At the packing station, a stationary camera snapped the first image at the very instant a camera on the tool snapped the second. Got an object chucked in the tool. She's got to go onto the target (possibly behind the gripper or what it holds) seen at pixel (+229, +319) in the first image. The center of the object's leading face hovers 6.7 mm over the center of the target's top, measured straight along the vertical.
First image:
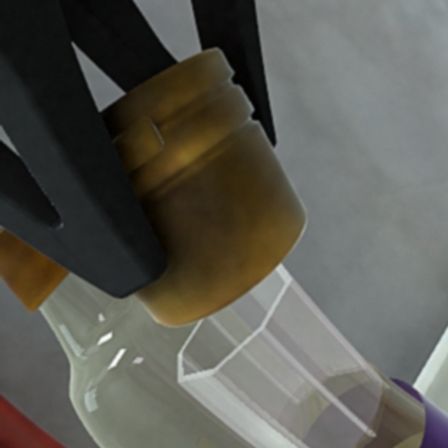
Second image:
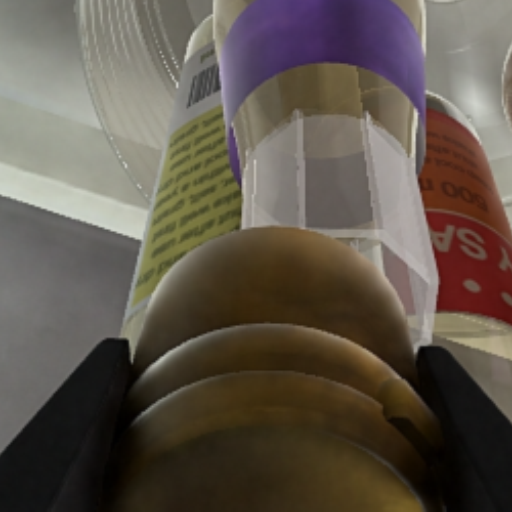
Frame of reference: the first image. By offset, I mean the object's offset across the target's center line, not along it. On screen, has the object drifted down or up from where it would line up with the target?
Up
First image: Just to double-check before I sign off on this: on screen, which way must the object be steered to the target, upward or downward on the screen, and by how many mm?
Downward, 7 mm
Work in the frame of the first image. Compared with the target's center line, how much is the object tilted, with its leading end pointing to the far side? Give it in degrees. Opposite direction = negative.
+6
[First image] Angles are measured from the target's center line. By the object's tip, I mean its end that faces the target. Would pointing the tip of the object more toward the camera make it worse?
No
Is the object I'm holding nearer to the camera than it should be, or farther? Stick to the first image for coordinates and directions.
It's farther than it should be.
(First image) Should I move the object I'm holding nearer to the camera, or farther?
I should move it nearer.
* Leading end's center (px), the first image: [228, 261]
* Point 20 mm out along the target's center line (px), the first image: [153, 231]
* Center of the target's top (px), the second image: [335, 309]
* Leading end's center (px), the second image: [275, 341]
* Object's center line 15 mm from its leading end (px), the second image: [272, 424]
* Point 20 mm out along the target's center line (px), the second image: [343, 433]
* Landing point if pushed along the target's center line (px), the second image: [276, 304]
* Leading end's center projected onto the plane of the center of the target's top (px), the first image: [251, 287]
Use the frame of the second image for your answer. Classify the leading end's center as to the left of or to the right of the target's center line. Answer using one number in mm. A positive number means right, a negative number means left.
-8
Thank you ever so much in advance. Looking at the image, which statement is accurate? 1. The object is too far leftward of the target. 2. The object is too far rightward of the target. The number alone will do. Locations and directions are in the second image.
1
